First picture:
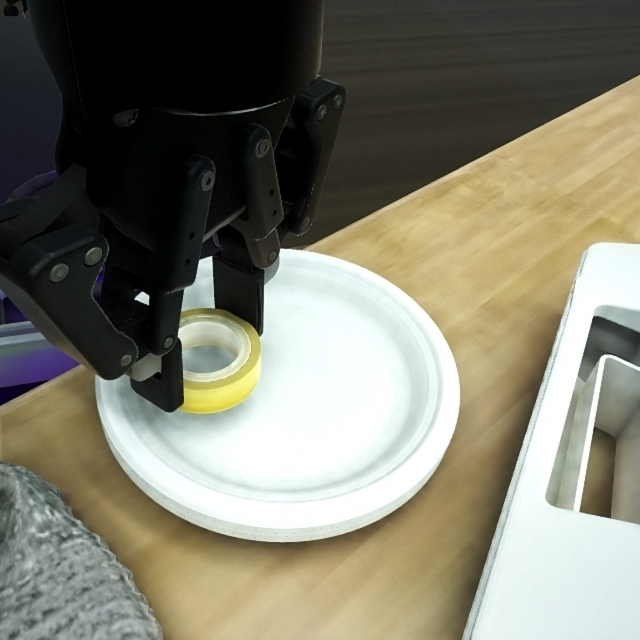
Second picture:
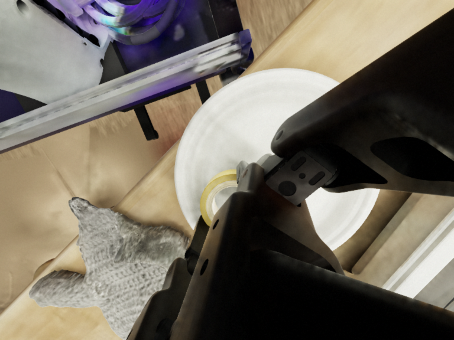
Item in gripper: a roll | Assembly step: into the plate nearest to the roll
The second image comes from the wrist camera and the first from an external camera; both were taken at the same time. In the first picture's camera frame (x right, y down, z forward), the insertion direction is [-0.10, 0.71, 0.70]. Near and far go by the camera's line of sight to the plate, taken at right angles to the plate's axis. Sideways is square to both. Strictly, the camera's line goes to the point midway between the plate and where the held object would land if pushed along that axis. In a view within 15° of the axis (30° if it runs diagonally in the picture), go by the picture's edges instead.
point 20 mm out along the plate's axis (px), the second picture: [286, 194]
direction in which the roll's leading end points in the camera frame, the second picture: [0.04, -0.22, 0.98]

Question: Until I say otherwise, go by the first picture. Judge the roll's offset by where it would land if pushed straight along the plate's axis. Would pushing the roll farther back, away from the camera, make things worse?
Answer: No

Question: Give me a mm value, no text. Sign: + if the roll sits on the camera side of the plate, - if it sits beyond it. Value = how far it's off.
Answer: 9.6
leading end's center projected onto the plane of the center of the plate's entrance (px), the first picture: [205, 372]
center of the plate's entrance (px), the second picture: [277, 184]

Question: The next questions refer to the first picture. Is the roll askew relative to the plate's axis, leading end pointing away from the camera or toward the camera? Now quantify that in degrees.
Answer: 0°
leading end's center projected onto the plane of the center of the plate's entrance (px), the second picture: [233, 197]
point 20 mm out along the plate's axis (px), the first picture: [286, 324]
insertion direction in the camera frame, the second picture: [0.03, -0.22, 0.97]
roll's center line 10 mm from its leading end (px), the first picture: [204, 354]
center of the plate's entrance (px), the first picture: [283, 357]
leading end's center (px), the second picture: [233, 198]
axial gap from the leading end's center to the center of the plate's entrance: 1.3 mm
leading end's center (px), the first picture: [205, 370]
